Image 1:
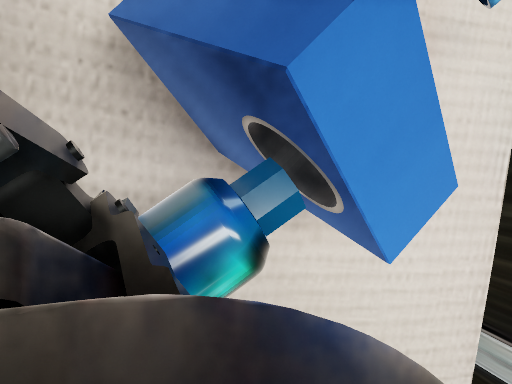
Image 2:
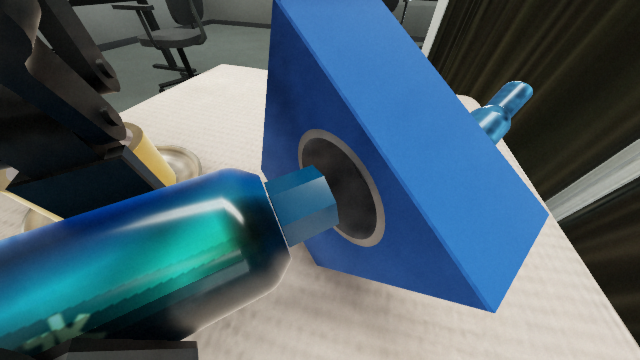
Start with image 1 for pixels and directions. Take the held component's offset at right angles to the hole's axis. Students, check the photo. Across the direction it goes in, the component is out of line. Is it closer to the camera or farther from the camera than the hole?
Closer

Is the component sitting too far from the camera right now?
No

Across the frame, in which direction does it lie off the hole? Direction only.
right

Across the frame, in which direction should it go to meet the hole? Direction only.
left

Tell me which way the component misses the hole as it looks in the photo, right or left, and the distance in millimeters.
Right, 3.3 millimeters

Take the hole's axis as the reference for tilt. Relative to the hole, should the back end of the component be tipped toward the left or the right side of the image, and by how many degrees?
Toward the right side, 11 degrees

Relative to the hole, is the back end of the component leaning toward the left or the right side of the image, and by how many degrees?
Toward the left side, 11 degrees

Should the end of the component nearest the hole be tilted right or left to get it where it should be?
left
